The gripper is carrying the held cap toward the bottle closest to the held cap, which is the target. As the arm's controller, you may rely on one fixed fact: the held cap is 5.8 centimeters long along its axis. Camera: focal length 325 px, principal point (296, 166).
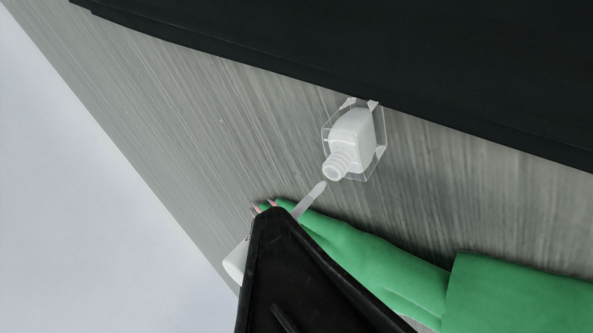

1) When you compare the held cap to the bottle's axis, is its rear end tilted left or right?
Left
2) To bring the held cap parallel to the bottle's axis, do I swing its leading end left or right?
Left
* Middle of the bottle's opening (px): (331, 173)
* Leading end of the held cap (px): (324, 182)
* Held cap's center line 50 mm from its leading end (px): (250, 261)
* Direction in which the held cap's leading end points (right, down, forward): [0.61, -0.58, 0.54]
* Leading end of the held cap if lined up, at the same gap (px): (324, 182)
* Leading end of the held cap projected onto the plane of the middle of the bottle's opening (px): (331, 173)
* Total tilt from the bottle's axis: 6°
